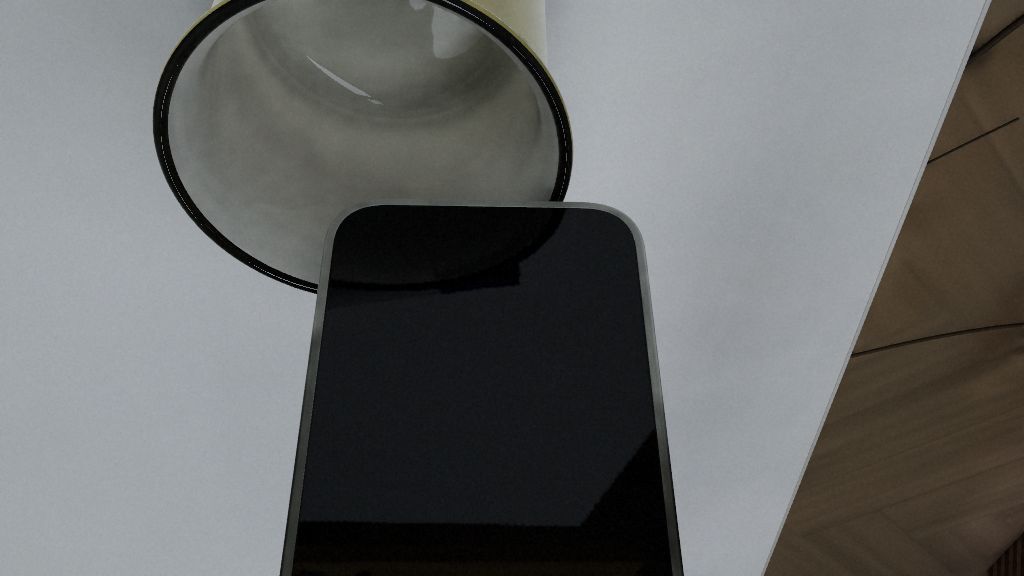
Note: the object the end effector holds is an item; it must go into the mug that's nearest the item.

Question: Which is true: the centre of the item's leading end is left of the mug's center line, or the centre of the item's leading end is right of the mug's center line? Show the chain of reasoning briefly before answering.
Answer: Leading end at [485, 209], mug at [365, 166]
Gap along the axis ≈ 1.6 mm
Pushed straight in, it lands at [485, 205]
Its miss has a component of 122.2 px right
Scale that way ≈ 4.21 px/mm
Offset = 122.2 / 4.21 = 29.0 mm
Answer: right
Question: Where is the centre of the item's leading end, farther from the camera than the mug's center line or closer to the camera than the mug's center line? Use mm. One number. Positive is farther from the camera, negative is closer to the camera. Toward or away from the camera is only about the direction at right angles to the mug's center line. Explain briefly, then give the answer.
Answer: Leading end at [485, 209], mug at [365, 166]
Gap along the axis ≈ 1.6 mm
Pushed straight in, it lands at [485, 205]
Its miss has a component of 29.3 px farther from the camera
Scale that way ≈ 3.17 px/mm
Offset = 29.3 / 3.17 = 9.2 mm
Answer: 9.2
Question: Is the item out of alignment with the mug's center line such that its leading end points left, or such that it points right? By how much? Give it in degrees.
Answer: 1 degree left
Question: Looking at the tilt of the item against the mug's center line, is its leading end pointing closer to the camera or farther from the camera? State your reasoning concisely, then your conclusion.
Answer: If it were straight, the item would be seen about 42° from end-on
It's seen about 50° from end-on
Its tail end leans 50 - 42 = 8° farther from the camera, so its leading end points closer to the camera
Answer: closer
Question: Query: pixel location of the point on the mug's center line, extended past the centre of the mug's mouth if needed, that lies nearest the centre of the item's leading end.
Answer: [365, 170]
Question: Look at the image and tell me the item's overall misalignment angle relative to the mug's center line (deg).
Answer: 8
